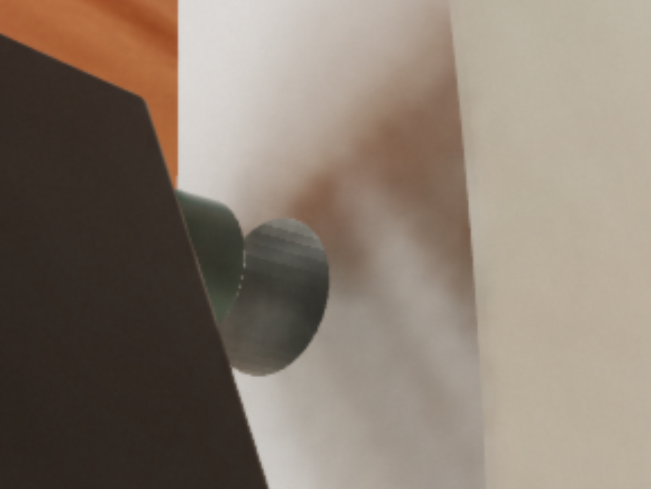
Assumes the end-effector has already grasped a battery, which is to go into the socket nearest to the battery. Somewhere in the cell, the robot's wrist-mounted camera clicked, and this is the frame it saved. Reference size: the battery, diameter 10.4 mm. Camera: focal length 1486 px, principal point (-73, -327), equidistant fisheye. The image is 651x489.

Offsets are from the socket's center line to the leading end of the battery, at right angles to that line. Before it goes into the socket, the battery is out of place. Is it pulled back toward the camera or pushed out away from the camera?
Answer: Pushed out
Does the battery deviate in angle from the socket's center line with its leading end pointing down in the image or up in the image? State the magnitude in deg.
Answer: up, 1.1 degrees
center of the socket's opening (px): (269, 296)
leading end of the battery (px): (198, 273)
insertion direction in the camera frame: [0.83, 0.41, 0.37]
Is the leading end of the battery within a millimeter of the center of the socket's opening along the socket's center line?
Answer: no
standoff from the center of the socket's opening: 6.2 mm
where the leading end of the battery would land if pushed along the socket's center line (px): (263, 289)
